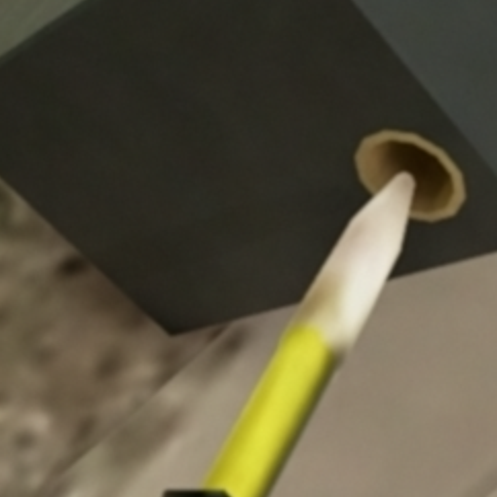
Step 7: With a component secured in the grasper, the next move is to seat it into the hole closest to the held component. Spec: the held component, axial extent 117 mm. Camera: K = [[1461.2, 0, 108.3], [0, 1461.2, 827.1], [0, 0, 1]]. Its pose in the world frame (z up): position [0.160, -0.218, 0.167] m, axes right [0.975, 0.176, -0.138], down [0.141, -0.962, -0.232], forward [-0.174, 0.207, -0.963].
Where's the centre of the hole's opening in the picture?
[409, 177]

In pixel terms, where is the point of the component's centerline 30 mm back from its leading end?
[282, 404]

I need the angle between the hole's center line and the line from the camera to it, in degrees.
56°

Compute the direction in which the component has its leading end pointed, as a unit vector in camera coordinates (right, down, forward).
[0.43, -0.82, 0.38]

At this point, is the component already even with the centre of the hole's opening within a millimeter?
Yes

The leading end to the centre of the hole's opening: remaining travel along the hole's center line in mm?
0.8 mm

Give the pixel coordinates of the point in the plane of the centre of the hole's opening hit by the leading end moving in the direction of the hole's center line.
[408, 175]

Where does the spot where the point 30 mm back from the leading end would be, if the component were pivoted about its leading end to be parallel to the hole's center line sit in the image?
[261, 442]

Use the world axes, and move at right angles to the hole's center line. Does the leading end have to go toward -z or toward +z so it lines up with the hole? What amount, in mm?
-z, 0.3 mm

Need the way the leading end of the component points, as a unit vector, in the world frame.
[0.24, 0.94, -0.23]

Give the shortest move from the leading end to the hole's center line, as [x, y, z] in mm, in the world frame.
[0.1, 0.0, -0.3]

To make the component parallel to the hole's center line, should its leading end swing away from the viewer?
No

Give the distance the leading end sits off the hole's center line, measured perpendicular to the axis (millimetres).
0.3 mm

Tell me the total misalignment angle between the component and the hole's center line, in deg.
14°
